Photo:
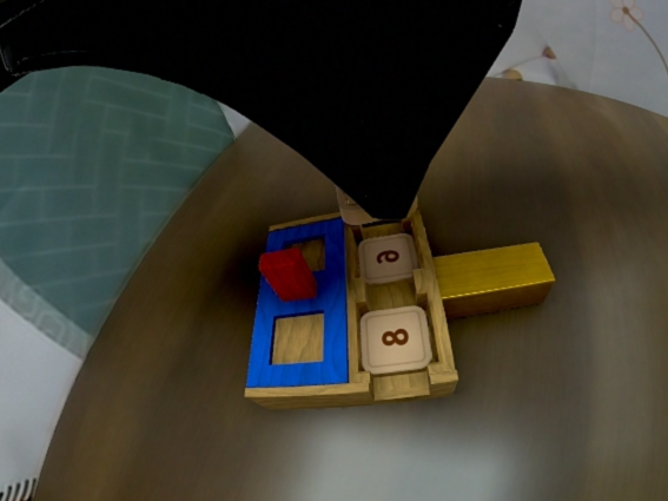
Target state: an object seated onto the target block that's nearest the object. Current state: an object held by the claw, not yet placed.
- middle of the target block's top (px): [387, 257]
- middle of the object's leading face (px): [375, 196]
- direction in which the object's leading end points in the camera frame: [0.21, 0.57, 0.80]
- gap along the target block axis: 38 mm
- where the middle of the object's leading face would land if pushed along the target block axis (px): [387, 257]
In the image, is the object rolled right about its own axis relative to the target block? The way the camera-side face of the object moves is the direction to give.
yes
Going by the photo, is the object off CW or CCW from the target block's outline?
It's off 5.4° CCW.
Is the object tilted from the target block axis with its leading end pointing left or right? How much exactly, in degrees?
left, 2.6°
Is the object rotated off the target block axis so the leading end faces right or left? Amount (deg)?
left, 2.6°
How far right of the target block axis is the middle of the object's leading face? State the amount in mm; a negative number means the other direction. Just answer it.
0
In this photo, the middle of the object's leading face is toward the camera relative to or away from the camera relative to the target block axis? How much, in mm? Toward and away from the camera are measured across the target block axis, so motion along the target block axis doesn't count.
0 mm
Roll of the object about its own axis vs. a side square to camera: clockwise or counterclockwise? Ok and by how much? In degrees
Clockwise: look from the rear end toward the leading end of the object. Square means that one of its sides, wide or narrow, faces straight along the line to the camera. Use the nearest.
counterclockwise, 5.9°
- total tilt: 2.6°
